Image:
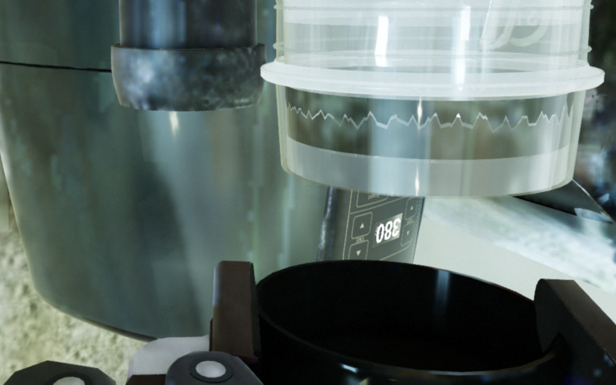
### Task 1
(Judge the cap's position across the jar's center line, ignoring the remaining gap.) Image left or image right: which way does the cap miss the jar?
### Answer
Image left
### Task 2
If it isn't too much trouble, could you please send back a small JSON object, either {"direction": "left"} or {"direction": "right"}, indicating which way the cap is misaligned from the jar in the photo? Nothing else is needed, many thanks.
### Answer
{"direction": "left"}
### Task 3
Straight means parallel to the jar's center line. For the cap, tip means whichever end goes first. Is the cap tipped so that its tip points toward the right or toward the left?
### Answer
Its tip points toward the right.
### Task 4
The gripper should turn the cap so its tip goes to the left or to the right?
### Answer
So the tip goes to the left.
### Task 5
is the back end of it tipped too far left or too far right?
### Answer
left
